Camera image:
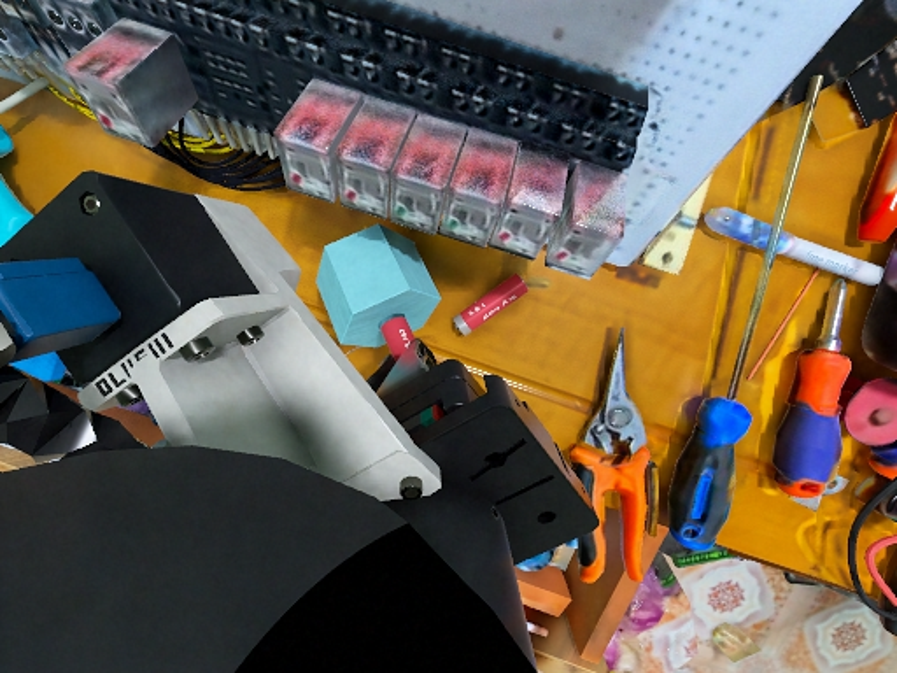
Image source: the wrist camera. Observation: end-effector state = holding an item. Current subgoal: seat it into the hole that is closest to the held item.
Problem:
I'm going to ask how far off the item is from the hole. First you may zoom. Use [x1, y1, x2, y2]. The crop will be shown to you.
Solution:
[280, 230, 460, 410]
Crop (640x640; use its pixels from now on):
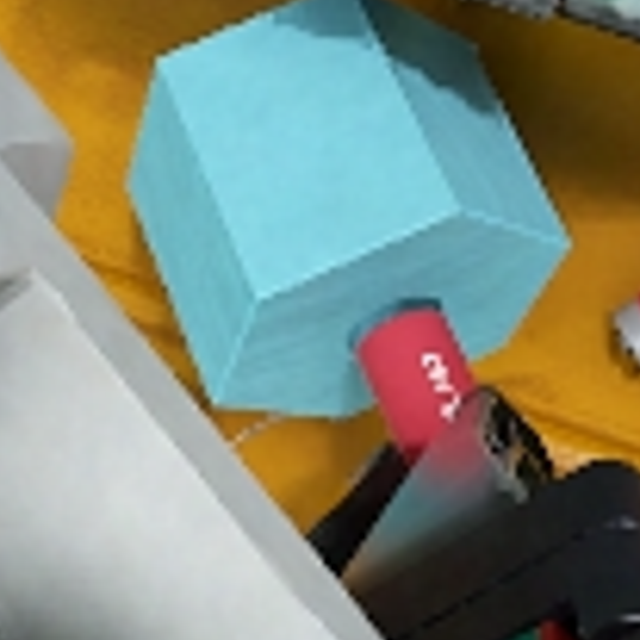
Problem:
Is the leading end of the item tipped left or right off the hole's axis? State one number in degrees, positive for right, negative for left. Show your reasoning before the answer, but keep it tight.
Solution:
Leading end at (398, 331)
10 mm back along its center line: (425, 389)
If it were straight, that would be at (424, 389)
The difference has a component of 0.8 px right
At about 6.94 px/mm, that's 0.8 / 6.94 = 0.1 mm
Its rear end leans asin(0.1 / 10) = 1° that way, so its leading end points left
So: -1
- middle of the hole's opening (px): (395, 326)
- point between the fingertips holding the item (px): (455, 450)
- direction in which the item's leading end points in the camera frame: [-0.43, -0.85, 0.31]
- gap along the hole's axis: 5.3 mm
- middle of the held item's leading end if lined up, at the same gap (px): (408, 354)
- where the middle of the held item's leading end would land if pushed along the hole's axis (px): (385, 302)
